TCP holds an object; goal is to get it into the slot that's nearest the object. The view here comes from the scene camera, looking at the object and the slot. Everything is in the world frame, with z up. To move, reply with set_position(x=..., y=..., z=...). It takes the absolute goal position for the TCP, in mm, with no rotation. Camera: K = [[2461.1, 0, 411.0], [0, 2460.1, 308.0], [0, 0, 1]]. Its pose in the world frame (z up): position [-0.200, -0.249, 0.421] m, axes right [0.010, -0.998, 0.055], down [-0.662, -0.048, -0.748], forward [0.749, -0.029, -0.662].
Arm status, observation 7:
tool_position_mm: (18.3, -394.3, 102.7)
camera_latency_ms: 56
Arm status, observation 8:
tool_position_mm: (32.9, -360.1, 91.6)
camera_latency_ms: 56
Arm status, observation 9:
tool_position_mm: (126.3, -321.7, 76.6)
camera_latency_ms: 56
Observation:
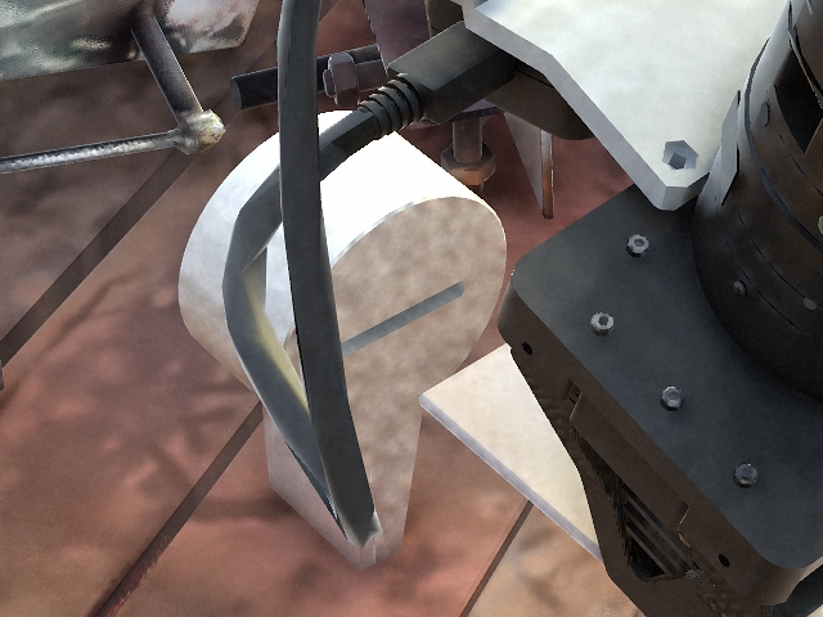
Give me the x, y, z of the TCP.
(126.3, -321.7, 76.6)
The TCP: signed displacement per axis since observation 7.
(108.0, 72.6, -26.1)
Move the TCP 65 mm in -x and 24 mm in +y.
set_position(x=61.3, y=-297.7, z=76.6)
